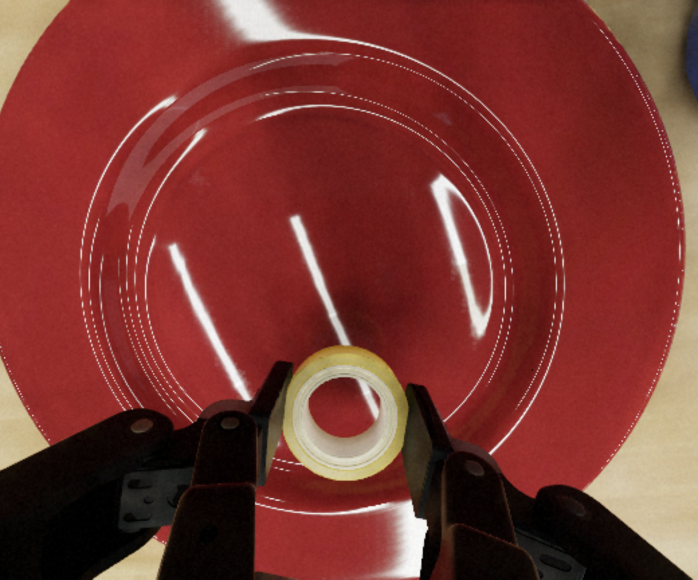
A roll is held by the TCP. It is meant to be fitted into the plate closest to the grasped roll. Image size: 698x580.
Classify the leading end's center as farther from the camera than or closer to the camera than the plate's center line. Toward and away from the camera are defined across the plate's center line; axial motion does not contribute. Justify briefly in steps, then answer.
Leading end at (344, 401), plate at (309, 317)
Gap along the axis ≈ 6.3 mm
Pushed straight in, it lands at (344, 393)
Its miss has a component of 68.2 px farther from the camera
Scale that way ≈ 2.29 px/mm
Offset = 68.2 / 2.29 = 29.8 mm
Answer: farther
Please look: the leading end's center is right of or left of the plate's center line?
right
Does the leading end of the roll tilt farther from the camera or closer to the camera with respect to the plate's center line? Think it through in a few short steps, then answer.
If it were straight, the roll would be seen about 32° from end-on
It's seen about 21° from end-on
Its back end leans 32 - 21 = 11° closer to the camera, so its leading end points farther from the camera
Answer: farther
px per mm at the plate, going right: 2.5
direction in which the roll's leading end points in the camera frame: [0.03, -0.02, 1.00]
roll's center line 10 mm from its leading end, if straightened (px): (343, 417)
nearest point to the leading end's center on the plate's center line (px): (307, 322)
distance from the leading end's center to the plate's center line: 35.4 mm
